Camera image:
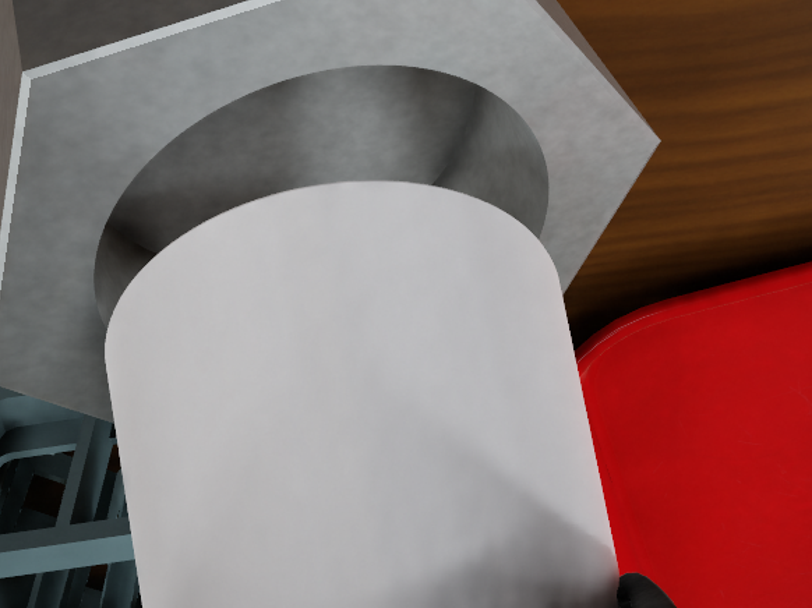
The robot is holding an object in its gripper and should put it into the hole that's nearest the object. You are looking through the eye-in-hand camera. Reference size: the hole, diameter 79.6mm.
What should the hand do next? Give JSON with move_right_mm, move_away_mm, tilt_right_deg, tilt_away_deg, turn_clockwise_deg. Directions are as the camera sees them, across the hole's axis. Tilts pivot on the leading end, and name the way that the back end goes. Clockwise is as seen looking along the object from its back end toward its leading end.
{"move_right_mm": 4.2, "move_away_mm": -6.3, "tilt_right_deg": 8, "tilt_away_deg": 1, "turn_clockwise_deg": 0}
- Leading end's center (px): (341, 341)
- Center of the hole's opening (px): (335, 257)
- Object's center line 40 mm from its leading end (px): (380, 560)
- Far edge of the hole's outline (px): (379, 379)
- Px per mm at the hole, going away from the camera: 3.8
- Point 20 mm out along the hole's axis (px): (370, 345)
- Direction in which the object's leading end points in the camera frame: [-0.20, -0.75, 0.64]
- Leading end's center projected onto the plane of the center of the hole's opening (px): (321, 288)
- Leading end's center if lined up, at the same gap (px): (356, 311)
